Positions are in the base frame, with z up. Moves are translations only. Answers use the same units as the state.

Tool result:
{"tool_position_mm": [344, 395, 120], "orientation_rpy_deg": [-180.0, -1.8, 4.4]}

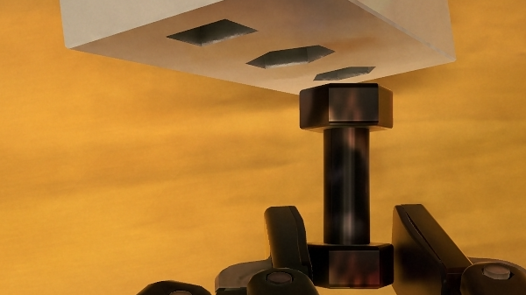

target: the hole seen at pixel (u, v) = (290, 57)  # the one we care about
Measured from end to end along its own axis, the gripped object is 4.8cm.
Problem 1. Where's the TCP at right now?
[344, 395, 120]
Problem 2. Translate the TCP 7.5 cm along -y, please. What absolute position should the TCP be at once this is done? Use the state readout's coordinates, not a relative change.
[344, 320, 120]
